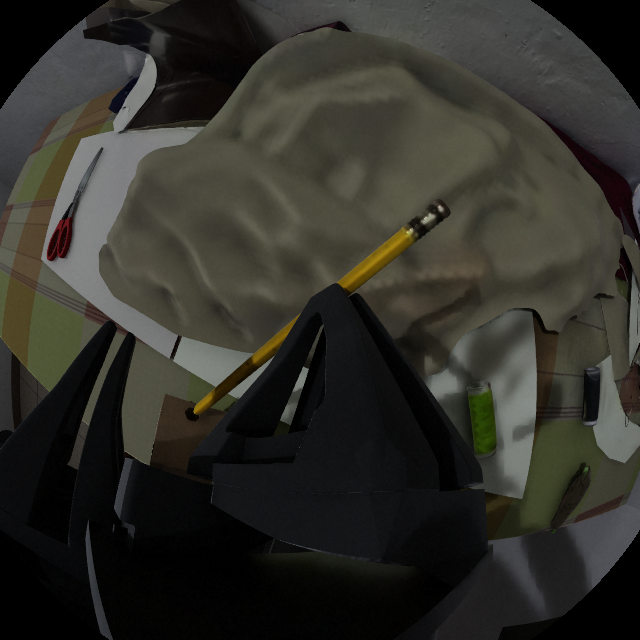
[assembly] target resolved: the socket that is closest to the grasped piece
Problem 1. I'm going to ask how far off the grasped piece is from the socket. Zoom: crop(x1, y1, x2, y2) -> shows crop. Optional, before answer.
crop(160, 370, 260, 470)
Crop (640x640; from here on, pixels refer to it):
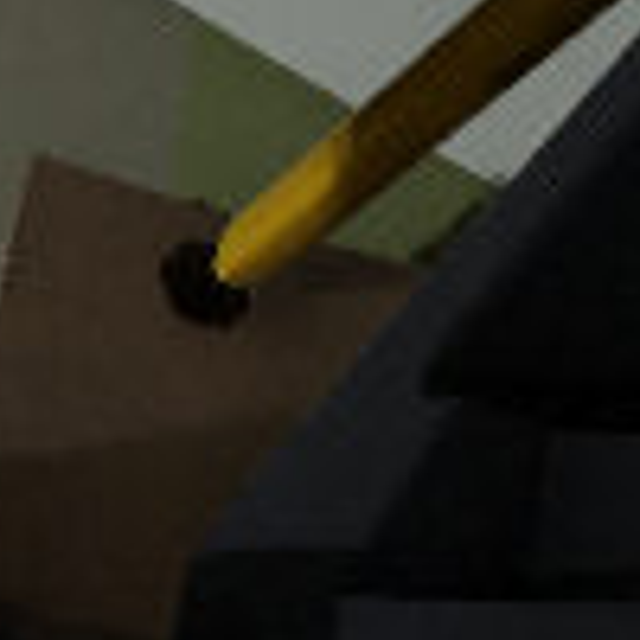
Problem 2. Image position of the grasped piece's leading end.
[226, 272]
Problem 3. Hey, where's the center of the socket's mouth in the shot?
[207, 283]
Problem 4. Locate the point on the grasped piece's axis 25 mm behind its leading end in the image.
[332, 182]
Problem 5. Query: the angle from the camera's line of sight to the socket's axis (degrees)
35
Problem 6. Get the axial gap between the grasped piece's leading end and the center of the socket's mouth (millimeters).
2
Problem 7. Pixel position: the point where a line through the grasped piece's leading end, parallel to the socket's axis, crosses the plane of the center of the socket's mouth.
[223, 280]
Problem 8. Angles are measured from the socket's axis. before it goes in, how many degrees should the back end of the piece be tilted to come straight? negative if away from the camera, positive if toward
-5°
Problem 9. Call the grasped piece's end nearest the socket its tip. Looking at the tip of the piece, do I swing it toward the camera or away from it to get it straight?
Toward
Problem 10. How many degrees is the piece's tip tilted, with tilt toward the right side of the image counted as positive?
-13°
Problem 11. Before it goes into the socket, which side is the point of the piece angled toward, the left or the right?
It's angled toward the left.
